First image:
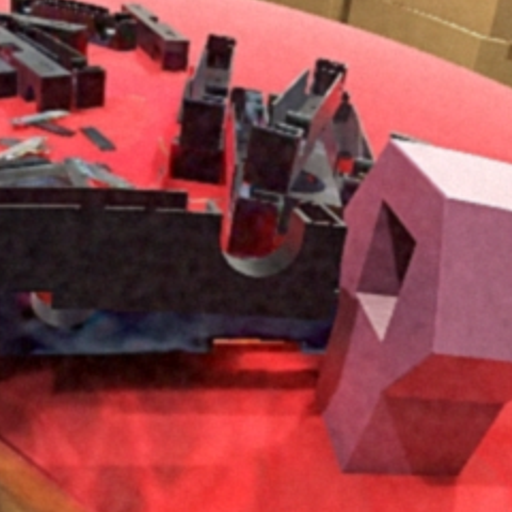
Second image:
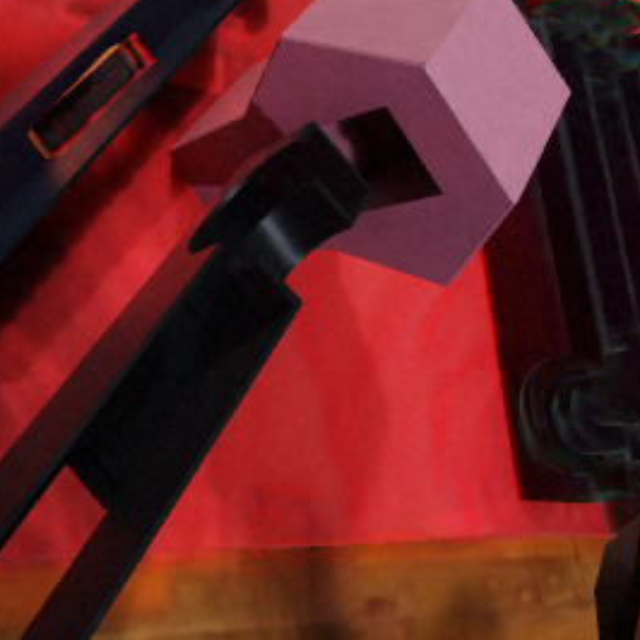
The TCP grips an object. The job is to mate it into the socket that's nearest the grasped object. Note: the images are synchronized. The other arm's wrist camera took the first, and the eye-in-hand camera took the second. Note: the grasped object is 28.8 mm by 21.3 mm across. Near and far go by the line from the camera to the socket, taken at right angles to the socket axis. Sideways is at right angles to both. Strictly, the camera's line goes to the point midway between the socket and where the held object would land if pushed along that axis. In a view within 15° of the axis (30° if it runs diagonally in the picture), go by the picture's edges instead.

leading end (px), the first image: [325, 261]
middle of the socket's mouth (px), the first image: [383, 269]
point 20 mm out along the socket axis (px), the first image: [318, 262]
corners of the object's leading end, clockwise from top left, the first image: [322, 203], [348, 226], [328, 321], [306, 291]
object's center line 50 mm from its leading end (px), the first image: [155, 248]
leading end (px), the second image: [306, 175]
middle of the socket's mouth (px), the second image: [364, 163]
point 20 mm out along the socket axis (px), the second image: [326, 216]
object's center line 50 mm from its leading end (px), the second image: [190, 334]
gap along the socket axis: 14 mm
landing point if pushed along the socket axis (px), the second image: [334, 139]
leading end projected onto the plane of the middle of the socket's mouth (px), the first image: [370, 266]
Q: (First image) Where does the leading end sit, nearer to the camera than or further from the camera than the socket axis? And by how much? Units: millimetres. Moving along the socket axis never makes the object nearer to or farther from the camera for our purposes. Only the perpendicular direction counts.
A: further, 9 mm
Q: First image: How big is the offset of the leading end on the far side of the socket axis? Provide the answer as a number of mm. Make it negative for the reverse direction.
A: 9
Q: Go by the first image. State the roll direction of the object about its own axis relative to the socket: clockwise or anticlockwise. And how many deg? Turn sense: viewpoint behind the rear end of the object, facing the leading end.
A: anticlockwise, 9 deg
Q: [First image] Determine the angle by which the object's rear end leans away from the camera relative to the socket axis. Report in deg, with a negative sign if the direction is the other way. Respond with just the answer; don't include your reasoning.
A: -1
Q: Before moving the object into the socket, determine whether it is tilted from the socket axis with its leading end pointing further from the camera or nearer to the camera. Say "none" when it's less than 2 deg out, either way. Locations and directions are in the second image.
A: none
